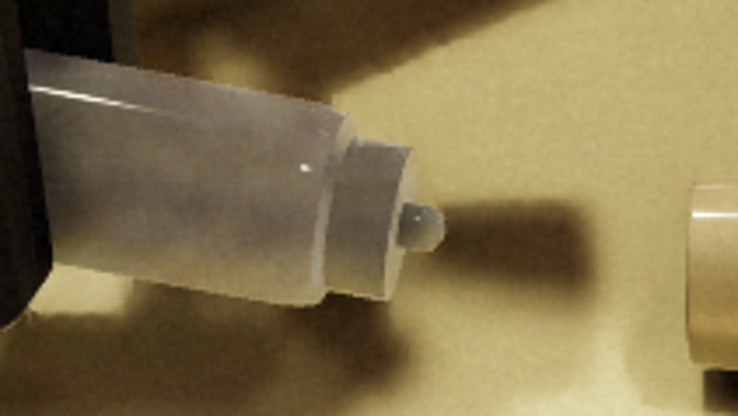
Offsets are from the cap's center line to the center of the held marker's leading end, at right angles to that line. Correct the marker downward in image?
Yes

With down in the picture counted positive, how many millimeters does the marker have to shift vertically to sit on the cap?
3 mm

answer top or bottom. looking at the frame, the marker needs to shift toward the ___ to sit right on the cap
bottom

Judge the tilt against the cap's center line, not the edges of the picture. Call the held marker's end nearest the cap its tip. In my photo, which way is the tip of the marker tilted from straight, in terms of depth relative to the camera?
Away from the camera

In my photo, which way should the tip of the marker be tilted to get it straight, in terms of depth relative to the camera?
Toward the camera

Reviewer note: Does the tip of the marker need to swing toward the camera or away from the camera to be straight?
The tip needs to swing 8° toward the camera.

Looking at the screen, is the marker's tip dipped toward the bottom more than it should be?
Yes

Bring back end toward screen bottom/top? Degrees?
Toward screen bottom, 10°
